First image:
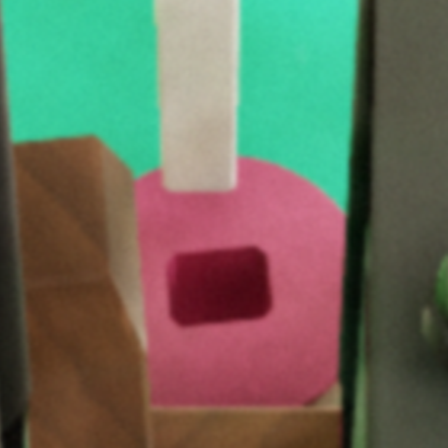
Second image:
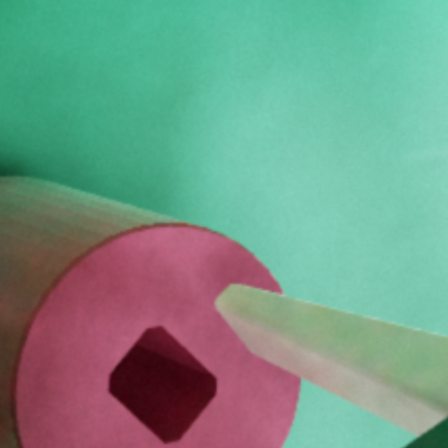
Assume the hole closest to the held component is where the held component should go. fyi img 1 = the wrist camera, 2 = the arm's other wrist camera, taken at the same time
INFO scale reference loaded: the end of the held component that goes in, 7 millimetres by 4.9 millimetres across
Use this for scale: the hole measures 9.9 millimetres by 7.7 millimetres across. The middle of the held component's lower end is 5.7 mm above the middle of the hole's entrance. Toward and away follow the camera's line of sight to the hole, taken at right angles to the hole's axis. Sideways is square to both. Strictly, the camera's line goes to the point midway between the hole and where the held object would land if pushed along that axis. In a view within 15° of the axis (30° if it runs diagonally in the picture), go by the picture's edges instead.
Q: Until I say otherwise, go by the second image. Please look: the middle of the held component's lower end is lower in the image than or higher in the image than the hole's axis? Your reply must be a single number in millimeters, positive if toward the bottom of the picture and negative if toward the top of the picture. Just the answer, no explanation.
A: -8.3
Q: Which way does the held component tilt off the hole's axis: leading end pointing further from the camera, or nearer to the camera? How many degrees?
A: 0.1 degrees nearer
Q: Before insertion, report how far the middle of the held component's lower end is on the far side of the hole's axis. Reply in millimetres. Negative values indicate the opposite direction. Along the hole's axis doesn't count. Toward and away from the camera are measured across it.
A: +1.6
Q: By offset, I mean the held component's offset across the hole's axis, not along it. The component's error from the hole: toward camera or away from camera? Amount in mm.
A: Away from camera, 1.6 mm.
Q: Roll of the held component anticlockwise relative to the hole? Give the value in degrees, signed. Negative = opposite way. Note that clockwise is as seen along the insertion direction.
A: -6.4
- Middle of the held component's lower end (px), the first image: [199, 180]
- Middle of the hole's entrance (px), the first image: [219, 285]
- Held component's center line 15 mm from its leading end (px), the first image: [198, 96]
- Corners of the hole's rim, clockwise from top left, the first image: [165, 254], [265, 244], [274, 317], [170, 328]
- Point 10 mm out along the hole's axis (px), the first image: [219, 234]
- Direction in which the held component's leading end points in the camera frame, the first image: [-0.08, 0.66, 0.75]
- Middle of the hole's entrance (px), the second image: [163, 385]
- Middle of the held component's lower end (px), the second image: [241, 317]
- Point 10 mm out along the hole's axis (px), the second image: [214, 408]
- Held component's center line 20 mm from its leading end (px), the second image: [361, 360]
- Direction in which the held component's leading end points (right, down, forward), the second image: [-0.43, -0.16, 0.89]
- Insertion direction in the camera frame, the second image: [-0.43, -0.16, 0.89]
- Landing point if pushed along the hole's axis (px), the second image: [211, 306]
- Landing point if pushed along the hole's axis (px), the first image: [199, 210]
